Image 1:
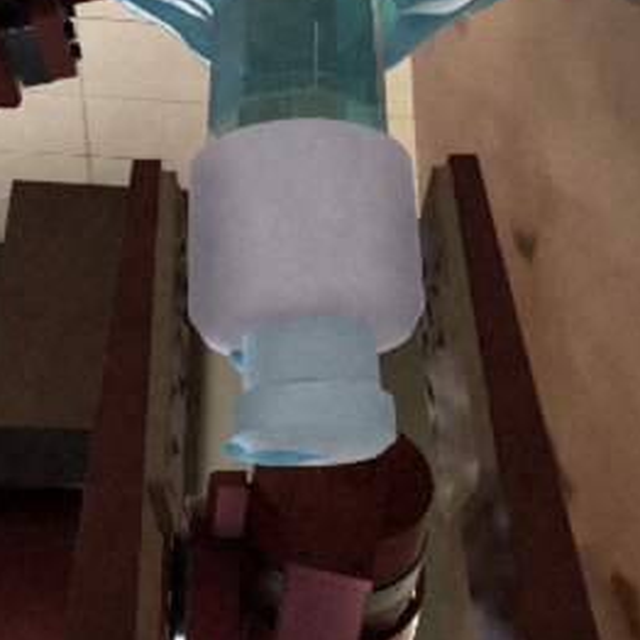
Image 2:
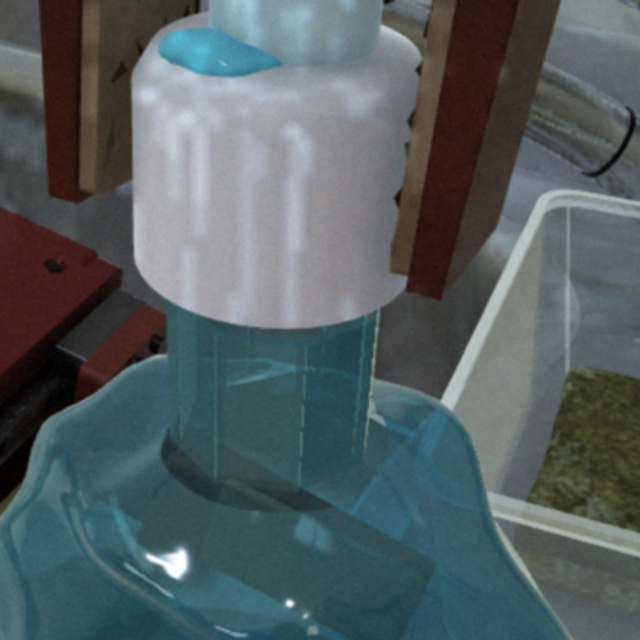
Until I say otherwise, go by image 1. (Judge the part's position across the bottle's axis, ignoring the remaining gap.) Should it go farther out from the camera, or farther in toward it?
Farther in toward the camera, 2 mm.
